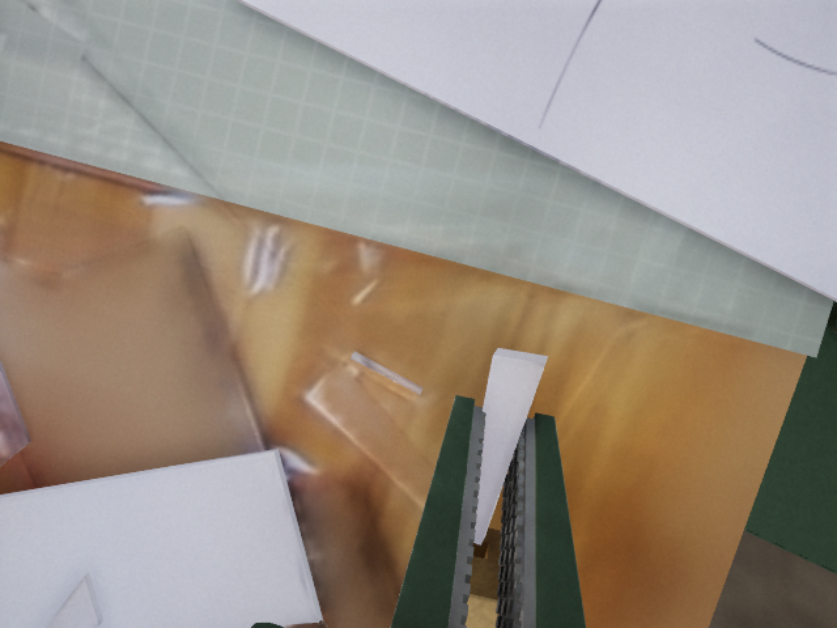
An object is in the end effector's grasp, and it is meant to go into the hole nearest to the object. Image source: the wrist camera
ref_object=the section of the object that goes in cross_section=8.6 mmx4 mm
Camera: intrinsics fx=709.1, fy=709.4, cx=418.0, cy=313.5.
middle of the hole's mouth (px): (468, 546)
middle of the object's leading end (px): (471, 537)
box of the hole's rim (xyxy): [447, 533, 488, 559]
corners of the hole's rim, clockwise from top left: (449, 533), (488, 542), (487, 559), (447, 550)
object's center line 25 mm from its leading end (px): (491, 461)
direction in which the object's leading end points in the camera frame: [-0.16, 0.88, 0.44]
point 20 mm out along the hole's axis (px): (485, 486)
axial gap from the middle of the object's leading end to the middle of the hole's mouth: 1 mm
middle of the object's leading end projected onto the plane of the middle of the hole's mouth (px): (470, 539)
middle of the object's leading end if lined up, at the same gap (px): (469, 544)
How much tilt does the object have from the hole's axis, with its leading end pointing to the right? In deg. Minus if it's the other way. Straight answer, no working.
1
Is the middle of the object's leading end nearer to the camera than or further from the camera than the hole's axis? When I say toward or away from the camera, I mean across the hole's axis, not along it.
further
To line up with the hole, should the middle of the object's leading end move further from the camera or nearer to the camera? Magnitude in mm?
nearer, 3 mm
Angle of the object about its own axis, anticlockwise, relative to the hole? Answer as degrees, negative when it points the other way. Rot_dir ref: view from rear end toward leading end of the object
-14
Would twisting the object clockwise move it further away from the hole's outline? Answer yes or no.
Yes
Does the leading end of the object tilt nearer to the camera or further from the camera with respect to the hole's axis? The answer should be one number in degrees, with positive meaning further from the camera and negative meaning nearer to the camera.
0
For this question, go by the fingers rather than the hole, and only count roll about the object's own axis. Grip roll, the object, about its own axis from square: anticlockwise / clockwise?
clockwise
